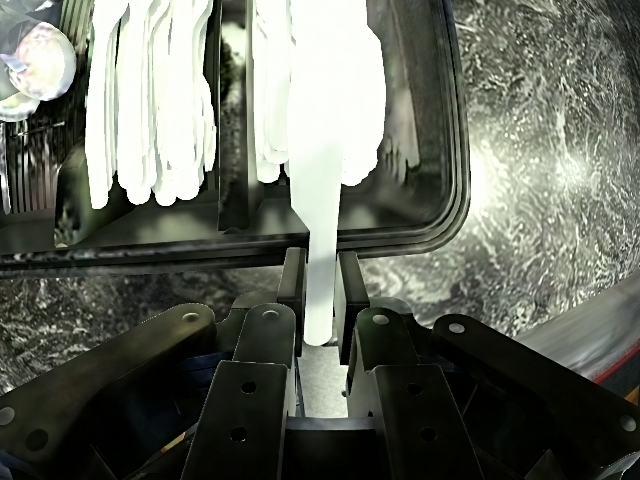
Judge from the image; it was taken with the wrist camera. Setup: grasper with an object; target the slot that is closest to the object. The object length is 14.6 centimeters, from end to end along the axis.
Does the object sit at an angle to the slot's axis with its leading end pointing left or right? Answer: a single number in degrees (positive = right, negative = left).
1
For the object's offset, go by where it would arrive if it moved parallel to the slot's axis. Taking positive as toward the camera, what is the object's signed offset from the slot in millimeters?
+2.3 mm
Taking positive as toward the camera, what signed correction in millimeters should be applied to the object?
-2.3 mm
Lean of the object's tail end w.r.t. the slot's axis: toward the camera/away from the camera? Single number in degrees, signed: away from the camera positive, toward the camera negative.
3
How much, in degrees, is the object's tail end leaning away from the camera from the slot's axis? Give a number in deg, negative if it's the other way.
3
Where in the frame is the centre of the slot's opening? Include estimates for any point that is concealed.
[335, 342]
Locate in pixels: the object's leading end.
[317, 344]
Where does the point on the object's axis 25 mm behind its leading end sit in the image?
[318, 312]
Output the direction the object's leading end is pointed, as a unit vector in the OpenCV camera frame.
[-0.01, 0.77, 0.63]
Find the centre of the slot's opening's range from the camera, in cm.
16.2 cm
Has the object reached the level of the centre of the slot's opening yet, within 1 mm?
Yes
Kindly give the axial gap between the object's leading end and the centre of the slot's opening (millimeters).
0.4
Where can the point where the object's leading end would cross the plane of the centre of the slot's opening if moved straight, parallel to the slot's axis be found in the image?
[317, 344]
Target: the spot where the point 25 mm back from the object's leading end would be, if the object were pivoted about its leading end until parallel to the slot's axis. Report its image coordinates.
[319, 315]
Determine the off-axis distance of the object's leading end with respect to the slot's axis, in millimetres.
8.8
